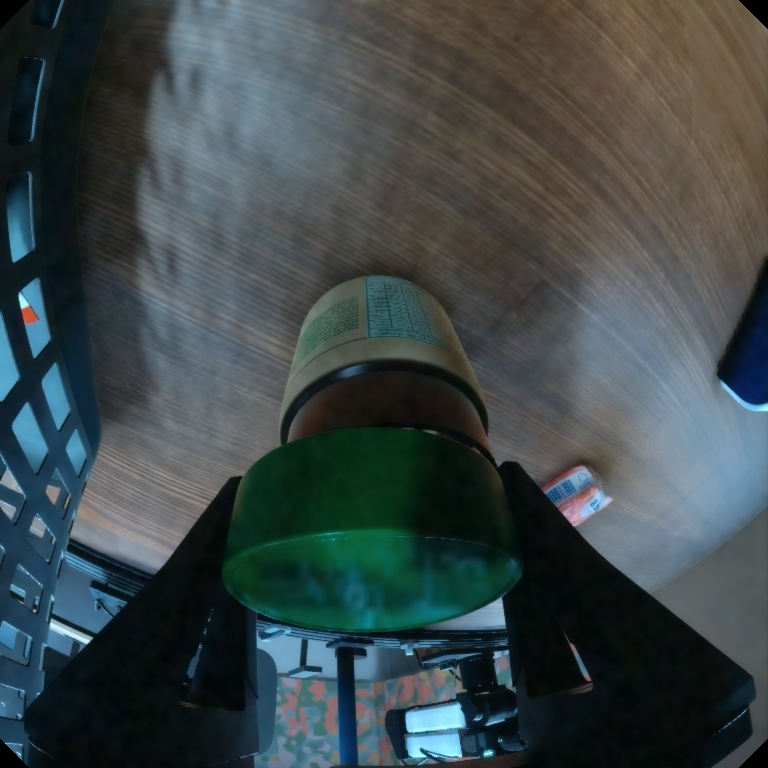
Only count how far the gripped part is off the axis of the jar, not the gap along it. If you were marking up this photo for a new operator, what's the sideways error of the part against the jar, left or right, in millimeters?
Left, 5 mm
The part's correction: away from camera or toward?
Away from the camera.
